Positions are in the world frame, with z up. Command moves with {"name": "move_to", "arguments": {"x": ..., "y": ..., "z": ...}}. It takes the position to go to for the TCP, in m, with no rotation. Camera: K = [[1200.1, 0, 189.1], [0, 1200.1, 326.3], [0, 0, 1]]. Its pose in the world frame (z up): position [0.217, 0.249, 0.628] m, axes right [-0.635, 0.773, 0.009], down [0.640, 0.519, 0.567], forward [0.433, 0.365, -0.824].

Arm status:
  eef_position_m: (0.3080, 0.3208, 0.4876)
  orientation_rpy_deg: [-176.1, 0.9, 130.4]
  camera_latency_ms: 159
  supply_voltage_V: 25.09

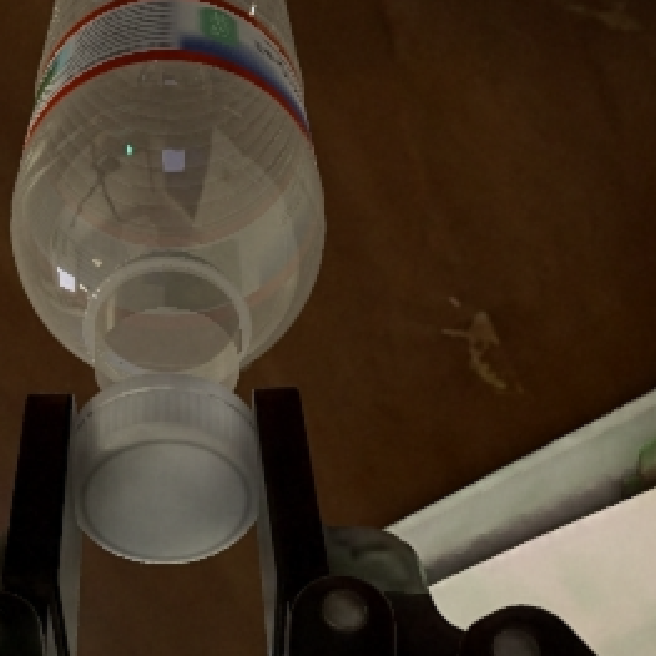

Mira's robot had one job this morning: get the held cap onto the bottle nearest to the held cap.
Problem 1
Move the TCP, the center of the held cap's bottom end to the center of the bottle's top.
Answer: {"name": "move_to", "arguments": {"x": 0.3111, "y": 0.3234, "z": 0.4627}}
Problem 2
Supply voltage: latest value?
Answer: 25.09 V
